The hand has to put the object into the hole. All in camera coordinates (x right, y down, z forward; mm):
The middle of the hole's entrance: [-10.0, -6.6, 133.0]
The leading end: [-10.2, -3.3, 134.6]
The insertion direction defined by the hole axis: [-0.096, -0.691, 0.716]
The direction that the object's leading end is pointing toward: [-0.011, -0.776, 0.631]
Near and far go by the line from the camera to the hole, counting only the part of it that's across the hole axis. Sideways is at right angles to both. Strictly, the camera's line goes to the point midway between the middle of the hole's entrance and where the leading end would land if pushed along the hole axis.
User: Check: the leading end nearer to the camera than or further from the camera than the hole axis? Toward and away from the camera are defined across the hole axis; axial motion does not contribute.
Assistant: Further
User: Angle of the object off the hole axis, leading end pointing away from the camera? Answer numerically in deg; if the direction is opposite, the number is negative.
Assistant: -7
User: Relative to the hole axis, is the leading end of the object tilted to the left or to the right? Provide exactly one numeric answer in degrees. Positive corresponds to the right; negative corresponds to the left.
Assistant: 5
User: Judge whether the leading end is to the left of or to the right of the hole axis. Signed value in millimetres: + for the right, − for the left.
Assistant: -0.3
